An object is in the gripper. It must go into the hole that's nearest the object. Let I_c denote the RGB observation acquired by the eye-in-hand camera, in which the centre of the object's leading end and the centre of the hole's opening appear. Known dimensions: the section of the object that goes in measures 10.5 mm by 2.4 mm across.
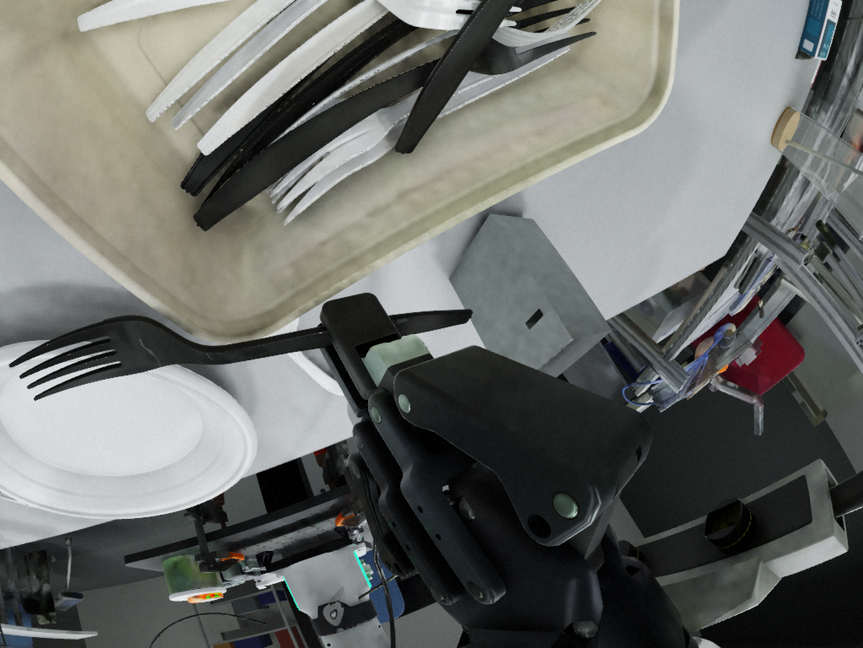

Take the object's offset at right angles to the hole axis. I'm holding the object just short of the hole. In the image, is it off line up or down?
up
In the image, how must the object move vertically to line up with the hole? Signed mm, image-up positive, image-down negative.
-5.3 mm
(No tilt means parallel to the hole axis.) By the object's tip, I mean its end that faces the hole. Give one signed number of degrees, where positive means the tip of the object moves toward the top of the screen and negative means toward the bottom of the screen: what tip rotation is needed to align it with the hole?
-2
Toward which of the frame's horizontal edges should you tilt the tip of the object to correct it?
Toward the bottom edge
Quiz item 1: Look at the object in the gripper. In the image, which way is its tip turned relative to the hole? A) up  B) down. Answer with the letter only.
A
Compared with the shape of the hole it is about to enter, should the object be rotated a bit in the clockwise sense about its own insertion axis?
Yes
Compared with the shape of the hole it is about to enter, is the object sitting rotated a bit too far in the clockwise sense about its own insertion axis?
No
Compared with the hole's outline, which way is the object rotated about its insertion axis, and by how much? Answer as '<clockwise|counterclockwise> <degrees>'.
counterclockwise 6
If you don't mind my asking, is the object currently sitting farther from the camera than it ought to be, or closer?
farther
